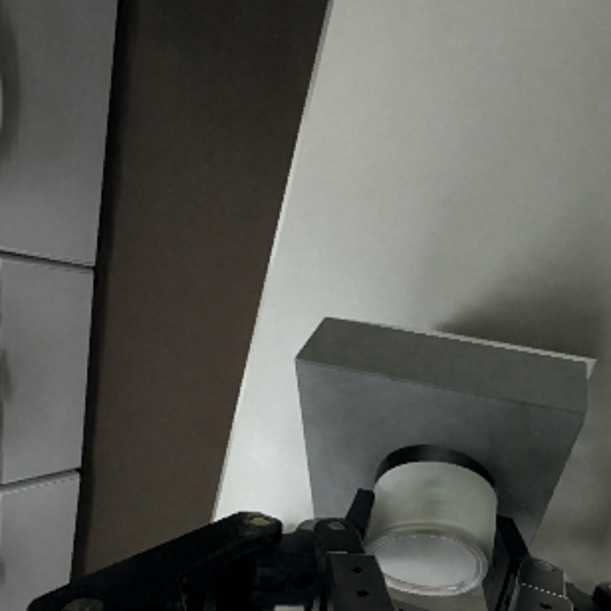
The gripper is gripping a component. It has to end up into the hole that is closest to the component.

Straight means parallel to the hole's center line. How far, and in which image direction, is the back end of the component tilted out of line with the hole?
6.4° to the right
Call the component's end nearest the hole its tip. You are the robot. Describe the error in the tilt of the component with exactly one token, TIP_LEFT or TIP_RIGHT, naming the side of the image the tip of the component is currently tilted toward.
TIP_LEFT
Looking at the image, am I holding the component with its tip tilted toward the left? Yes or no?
Yes
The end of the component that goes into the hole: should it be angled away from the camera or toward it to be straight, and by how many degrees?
Away from the camera, 3.8°
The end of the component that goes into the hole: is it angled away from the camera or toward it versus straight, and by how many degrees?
Toward the camera, 3.8°
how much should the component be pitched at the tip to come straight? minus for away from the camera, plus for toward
-3.8°
